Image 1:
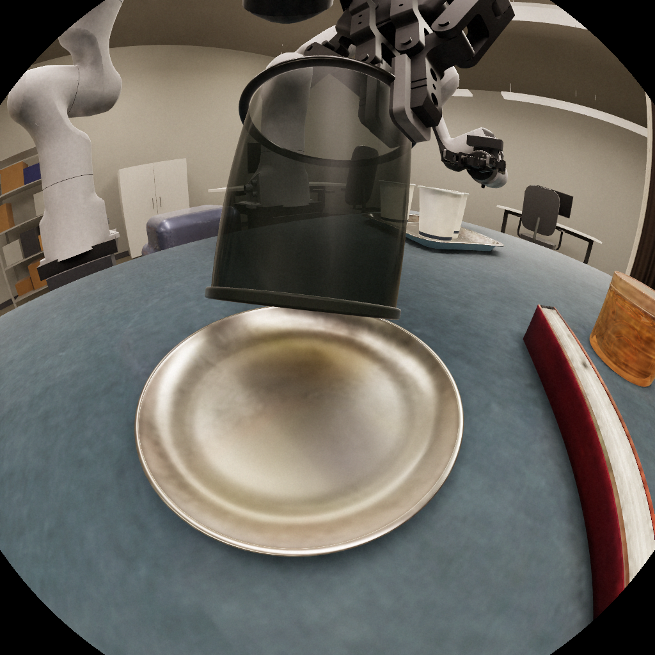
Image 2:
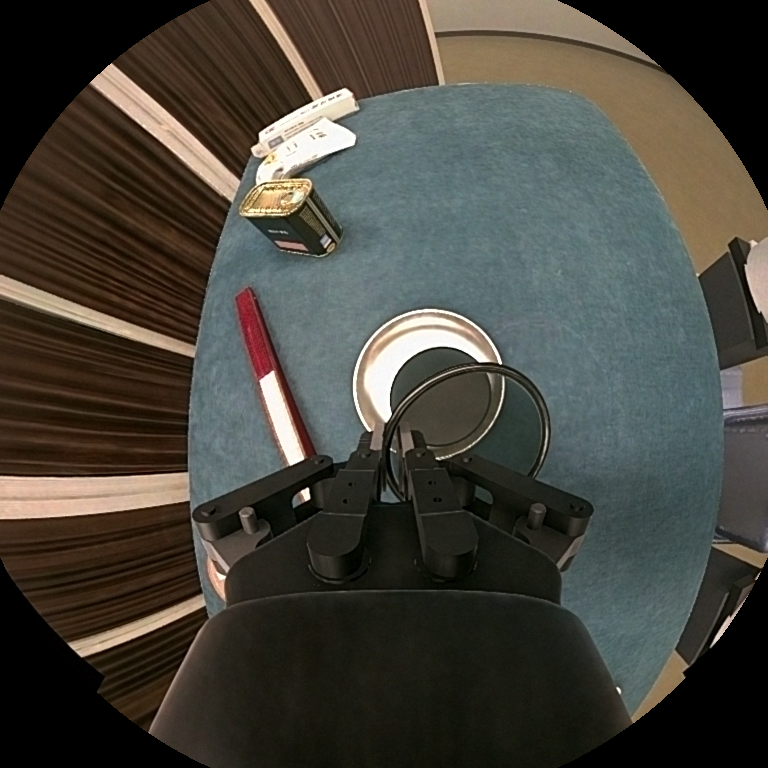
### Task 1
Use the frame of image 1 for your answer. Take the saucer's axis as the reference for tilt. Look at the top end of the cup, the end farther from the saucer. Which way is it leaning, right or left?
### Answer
Right
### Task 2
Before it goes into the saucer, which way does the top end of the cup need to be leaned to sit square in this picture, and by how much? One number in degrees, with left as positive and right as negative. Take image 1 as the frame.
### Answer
8°
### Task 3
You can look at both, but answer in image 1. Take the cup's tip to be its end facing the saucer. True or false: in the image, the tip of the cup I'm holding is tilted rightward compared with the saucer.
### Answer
False
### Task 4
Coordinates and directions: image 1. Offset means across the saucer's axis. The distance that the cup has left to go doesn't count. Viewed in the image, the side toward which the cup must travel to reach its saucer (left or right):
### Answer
Left
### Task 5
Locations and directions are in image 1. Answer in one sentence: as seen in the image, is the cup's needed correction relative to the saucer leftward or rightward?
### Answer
Its needed correction is leftward.
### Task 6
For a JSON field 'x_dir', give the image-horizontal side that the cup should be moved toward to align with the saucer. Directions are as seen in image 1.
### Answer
left
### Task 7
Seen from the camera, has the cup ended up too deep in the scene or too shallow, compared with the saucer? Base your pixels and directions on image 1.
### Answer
Too deep
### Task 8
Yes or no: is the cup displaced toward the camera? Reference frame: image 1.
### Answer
No
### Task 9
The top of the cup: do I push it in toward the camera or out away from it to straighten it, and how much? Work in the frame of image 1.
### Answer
In toward the camera, 26 degrees
